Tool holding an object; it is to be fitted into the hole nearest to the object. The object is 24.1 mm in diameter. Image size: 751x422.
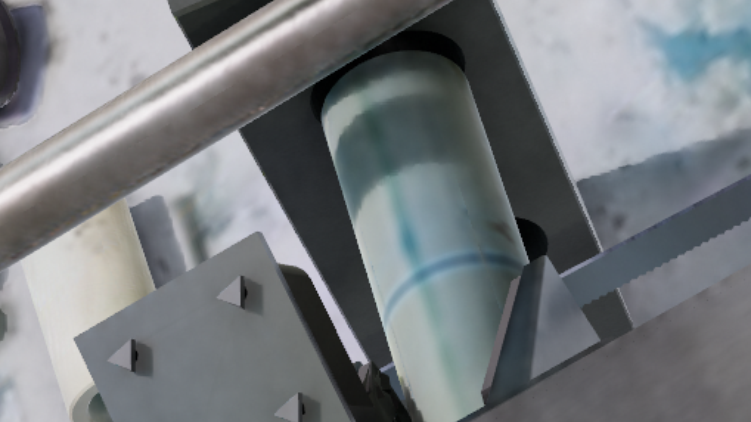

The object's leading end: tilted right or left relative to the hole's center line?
right
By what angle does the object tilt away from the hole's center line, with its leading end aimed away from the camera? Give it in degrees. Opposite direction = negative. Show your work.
If it were straight, the object would be seen about 55° from end-on
It's seen about 48° from end-on
Its tail end leans 55 - 48 = 7° closer to the camera, so its leading end points farther from the camera
Answer: 7
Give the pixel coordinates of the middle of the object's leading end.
[394, 102]
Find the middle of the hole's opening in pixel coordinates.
[388, 83]
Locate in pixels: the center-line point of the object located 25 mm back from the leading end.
[431, 216]
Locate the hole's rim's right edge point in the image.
[464, 54]
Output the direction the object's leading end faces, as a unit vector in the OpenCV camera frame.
[-0.23, -0.73, 0.65]
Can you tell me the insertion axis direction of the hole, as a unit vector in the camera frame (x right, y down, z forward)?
[-0.30, -0.78, 0.54]
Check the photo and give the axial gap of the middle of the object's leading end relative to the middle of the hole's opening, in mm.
3.9
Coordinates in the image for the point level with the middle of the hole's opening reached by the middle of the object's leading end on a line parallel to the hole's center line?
[387, 84]
